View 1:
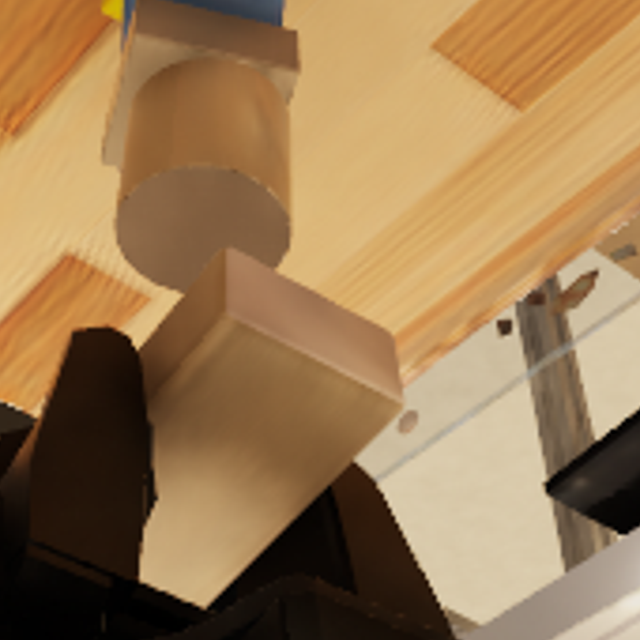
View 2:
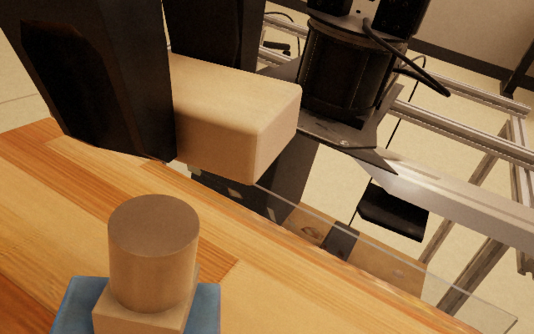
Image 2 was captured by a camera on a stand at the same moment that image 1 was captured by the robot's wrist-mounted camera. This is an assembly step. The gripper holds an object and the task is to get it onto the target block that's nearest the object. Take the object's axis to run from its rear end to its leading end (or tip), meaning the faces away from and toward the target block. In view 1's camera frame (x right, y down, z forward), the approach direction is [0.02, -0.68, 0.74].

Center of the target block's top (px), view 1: (202, 234)
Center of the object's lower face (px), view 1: (191, 424)
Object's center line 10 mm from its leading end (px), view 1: (189, 474)
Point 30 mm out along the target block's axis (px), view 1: (195, 373)
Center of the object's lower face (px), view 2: (175, 127)
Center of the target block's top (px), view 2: (155, 221)
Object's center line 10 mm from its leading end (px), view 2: (173, 94)
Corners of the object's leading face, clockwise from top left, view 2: (48, 119), (122, 85), (296, 136), (252, 190)
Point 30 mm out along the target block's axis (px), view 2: (160, 145)
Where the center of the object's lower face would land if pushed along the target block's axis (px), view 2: (167, 223)
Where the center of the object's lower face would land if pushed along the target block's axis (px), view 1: (200, 251)

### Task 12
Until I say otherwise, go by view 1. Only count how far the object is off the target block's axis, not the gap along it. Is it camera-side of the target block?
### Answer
No.

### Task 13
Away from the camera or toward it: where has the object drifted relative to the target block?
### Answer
Away from it

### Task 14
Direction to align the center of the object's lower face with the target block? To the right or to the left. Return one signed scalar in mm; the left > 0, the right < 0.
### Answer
-0.3

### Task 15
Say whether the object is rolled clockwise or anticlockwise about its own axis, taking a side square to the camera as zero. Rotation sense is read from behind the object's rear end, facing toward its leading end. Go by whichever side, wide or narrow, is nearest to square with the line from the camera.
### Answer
Clockwise

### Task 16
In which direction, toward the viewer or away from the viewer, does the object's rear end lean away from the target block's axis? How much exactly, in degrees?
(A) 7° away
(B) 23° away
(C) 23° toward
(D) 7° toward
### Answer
D

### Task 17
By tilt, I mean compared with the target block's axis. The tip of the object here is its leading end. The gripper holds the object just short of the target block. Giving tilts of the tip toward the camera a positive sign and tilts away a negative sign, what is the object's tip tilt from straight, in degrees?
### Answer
-7°
